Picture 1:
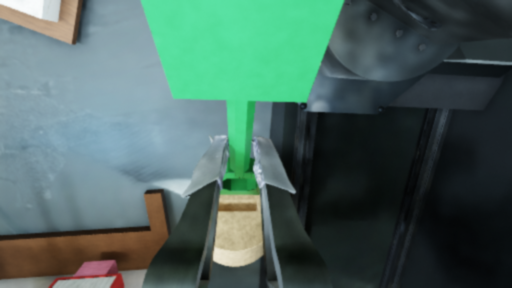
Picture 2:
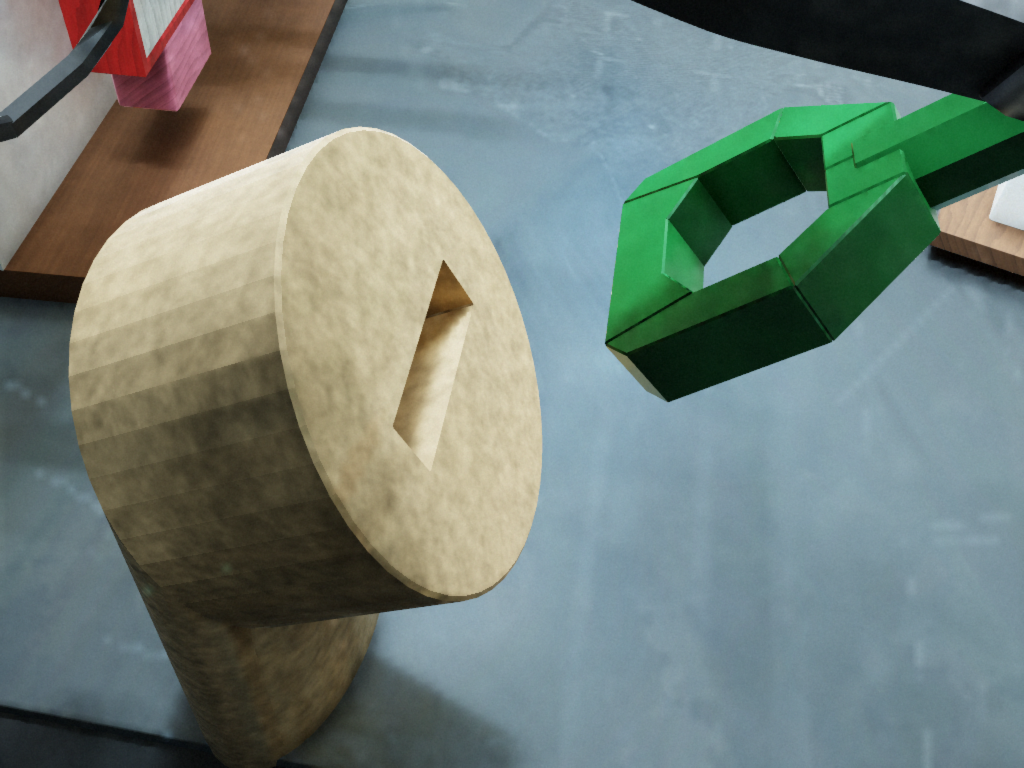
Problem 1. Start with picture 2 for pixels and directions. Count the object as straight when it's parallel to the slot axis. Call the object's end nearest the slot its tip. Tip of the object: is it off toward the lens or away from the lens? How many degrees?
Away from the lens, 7°
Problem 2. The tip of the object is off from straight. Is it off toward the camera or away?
away
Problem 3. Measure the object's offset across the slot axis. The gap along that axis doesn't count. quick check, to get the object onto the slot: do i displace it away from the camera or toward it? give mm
away from the camera, 5 mm
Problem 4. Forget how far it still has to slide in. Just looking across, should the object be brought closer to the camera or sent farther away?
farther away
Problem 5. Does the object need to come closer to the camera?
No.
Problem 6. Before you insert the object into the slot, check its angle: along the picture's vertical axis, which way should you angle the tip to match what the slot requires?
Up
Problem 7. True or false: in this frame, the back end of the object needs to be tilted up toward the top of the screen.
False
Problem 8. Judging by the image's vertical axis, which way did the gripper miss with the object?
Up
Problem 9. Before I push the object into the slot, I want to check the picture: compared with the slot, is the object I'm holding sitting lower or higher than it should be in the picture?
higher
